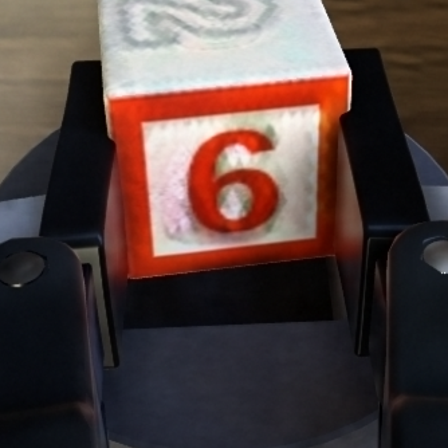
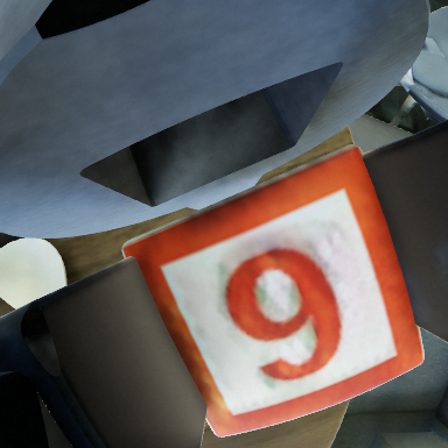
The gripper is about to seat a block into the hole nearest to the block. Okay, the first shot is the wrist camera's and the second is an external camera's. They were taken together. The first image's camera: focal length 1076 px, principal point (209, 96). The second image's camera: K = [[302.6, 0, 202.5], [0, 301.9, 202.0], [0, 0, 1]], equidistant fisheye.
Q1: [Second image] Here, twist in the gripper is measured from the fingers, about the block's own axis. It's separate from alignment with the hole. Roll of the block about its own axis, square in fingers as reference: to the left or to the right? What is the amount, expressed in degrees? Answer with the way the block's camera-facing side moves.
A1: left, 6.2°

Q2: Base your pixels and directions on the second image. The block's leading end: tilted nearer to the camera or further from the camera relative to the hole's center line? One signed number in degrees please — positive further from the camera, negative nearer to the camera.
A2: -5.6

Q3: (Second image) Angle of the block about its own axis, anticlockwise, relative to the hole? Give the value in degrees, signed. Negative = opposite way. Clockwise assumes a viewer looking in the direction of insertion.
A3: 6.1

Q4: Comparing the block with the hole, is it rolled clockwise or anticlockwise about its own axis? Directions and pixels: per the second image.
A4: anticlockwise
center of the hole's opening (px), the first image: (223, 232)
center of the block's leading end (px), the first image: (221, 198)
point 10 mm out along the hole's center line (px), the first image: (221, 184)
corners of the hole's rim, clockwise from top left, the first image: (116, 156), (325, 150), (350, 322), (102, 329)
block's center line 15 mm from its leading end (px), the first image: (219, 113)
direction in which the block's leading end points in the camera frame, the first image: [0.03, 0.83, 0.56]
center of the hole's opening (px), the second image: (221, 153)
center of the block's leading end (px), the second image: (240, 196)
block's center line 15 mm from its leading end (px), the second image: (277, 284)
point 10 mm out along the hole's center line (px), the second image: (246, 211)
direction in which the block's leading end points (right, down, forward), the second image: [-0.39, -0.92, 0.06]
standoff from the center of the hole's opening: 7 mm
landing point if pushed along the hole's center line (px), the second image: (221, 153)
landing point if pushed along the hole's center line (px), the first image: (223, 234)

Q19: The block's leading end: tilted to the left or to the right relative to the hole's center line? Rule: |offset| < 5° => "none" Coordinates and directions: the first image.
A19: none
